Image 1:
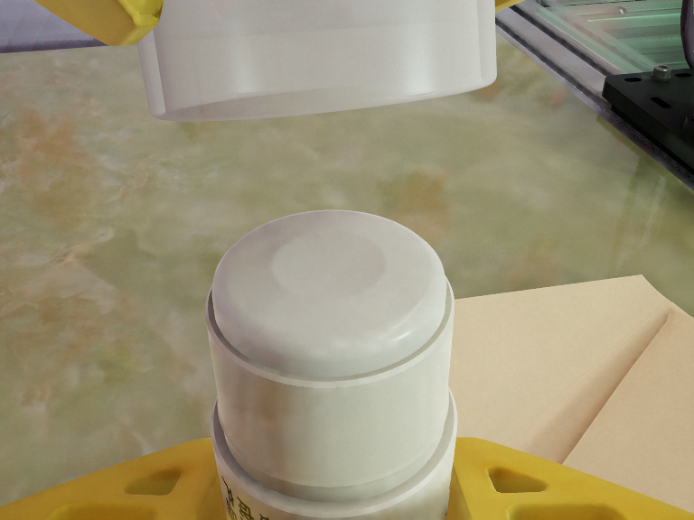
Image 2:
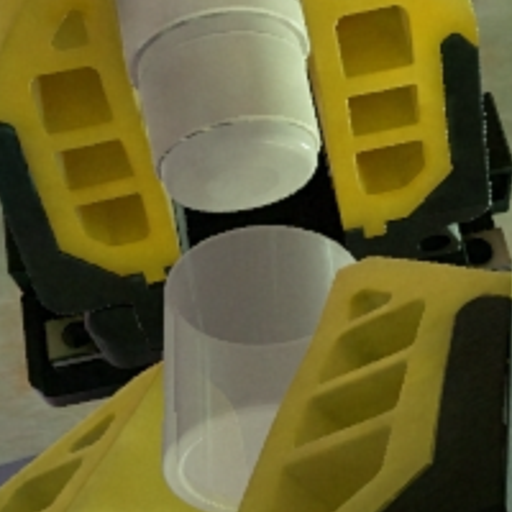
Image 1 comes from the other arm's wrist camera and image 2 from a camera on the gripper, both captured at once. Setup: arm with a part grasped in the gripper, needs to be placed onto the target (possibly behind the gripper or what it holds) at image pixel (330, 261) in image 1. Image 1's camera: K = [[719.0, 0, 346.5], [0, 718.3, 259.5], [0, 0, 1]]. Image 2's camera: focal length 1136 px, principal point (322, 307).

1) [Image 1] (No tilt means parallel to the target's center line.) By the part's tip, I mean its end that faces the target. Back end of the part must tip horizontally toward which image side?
Right

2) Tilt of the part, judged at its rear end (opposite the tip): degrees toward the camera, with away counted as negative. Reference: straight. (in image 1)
-19°

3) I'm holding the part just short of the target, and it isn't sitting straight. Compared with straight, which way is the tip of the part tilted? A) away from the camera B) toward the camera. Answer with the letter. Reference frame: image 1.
B
